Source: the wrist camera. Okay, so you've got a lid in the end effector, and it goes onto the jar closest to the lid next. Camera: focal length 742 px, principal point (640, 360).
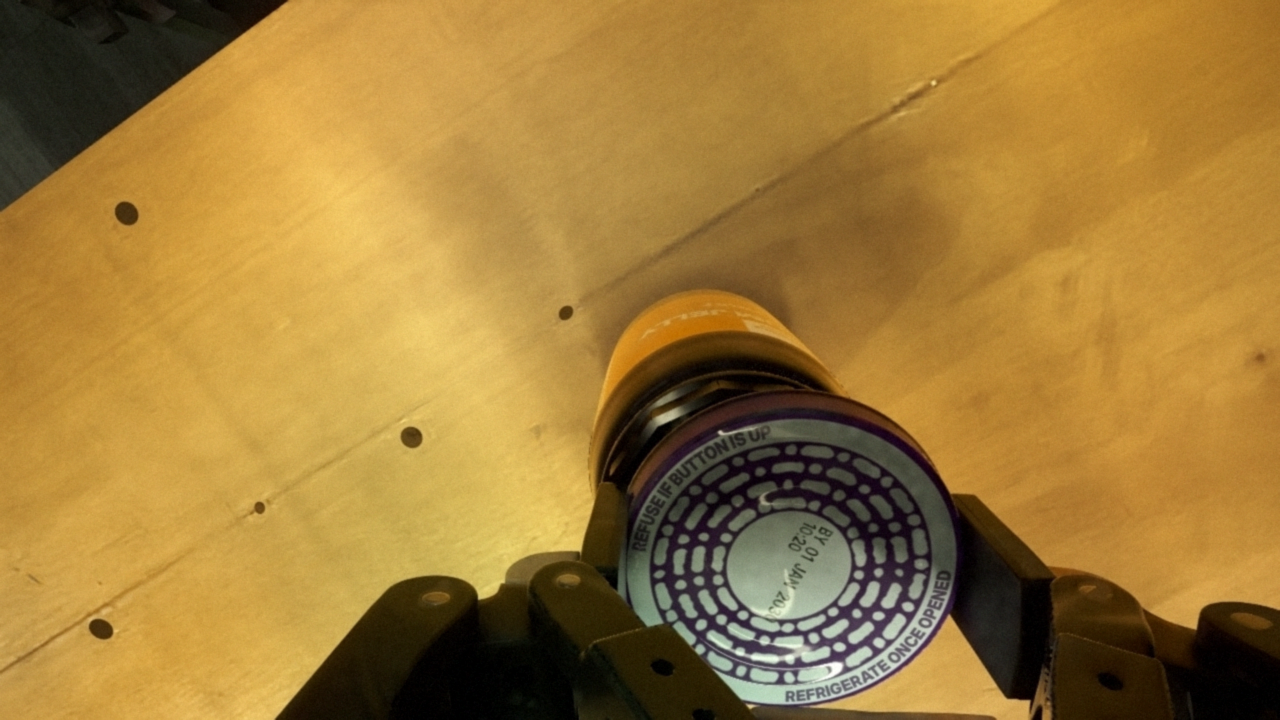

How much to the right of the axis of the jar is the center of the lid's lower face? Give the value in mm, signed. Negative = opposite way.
+6.3
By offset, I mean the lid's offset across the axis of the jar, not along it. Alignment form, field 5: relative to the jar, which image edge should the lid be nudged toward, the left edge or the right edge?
Left edge
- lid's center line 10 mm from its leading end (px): (790, 571)
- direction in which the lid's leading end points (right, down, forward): [0.03, -0.30, 0.95]
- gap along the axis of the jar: 7.5 mm
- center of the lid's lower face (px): (782, 543)
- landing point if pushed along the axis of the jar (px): (776, 527)
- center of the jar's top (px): (742, 523)
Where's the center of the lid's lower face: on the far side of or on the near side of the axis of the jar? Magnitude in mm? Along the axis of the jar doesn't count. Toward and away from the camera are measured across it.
far side, 3.3 mm
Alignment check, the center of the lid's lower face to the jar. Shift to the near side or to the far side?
near side
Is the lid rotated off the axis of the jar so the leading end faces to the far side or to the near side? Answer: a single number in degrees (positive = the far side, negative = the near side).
-5
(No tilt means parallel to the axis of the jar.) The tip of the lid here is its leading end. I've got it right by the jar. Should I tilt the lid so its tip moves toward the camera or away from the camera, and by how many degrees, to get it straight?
Tip away from the camera, 5°
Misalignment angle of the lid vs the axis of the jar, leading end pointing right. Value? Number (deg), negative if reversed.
+3
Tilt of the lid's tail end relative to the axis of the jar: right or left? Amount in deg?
left, 3 deg
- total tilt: 6 deg
